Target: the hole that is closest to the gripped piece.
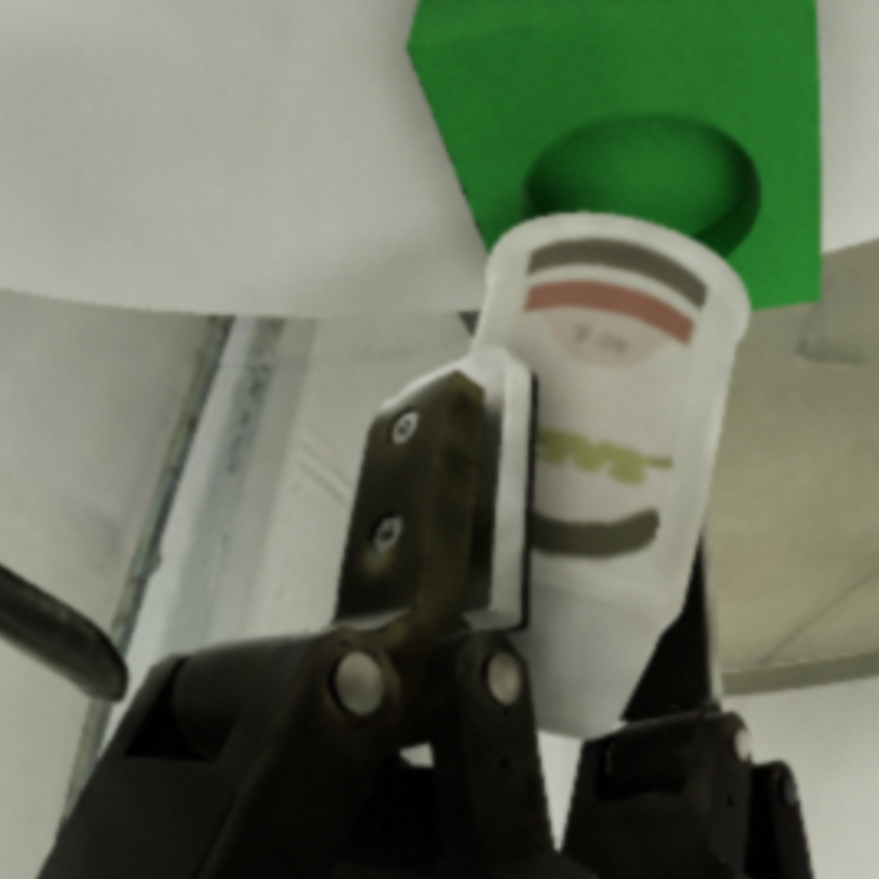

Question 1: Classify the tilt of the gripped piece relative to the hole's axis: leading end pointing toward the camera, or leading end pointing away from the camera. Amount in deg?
Toward, 8.6°
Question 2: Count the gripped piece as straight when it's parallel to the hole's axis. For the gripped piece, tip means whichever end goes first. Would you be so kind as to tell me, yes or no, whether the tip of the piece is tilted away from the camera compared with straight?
No
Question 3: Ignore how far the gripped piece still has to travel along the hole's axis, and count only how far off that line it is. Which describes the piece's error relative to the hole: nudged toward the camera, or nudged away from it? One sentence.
It's nudged toward the camera.
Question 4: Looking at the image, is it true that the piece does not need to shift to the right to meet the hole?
No
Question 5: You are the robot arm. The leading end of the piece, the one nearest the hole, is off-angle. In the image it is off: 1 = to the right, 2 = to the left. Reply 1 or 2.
1
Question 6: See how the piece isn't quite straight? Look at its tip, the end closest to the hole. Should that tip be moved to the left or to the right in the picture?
Left
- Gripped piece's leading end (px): (618, 289)
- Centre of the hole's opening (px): (641, 207)
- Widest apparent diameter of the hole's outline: 243 px
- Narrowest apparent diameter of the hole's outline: 174 px
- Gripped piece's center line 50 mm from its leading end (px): (546, 582)
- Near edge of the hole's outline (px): (636, 111)
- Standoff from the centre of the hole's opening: 24.1 mm
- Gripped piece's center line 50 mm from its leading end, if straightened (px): (626, 574)
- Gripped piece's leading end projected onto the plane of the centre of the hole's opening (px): (614, 189)
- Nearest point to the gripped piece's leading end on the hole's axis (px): (647, 306)
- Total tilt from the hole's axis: 15.8°
